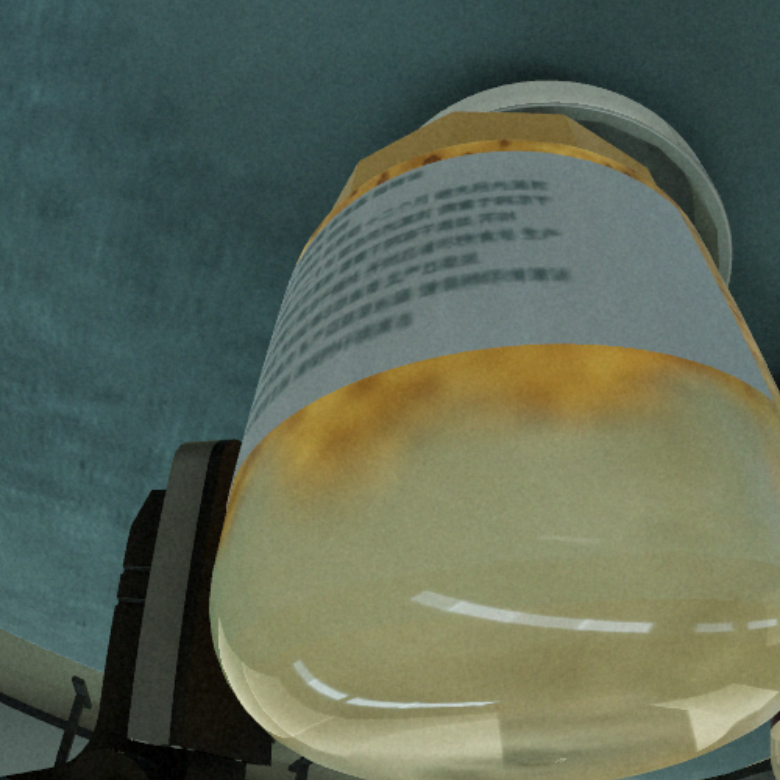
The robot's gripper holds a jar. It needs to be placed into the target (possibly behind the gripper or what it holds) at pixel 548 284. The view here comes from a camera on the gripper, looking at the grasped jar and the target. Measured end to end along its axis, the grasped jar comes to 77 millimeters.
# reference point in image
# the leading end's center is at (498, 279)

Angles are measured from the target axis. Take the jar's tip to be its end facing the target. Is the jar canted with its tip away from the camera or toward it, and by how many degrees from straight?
Tip toward the camera, 2°
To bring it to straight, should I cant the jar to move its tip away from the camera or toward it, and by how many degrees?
Tip away from the camera, 2°
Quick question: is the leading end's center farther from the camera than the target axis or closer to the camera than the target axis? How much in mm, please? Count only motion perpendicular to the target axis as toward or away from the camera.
Closer, 5.4 mm
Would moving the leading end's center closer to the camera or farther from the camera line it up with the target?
Farther
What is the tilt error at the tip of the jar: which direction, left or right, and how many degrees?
Left, 4°
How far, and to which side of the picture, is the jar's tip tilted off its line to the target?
4° to the left
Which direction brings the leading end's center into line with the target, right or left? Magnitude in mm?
Right, 9.0 mm
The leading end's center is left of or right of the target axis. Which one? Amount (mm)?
Left, 9.0 mm
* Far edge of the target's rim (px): (549, 407)
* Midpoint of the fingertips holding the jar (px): (515, 454)
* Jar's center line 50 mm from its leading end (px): (522, 534)
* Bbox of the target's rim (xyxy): [375, 117, 718, 406]
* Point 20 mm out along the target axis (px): (555, 356)
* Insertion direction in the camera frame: [0.04, -0.63, 0.77]
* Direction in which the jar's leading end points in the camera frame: [-0.03, -0.66, 0.75]
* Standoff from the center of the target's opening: 5.8 mm
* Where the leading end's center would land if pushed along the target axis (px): (498, 261)
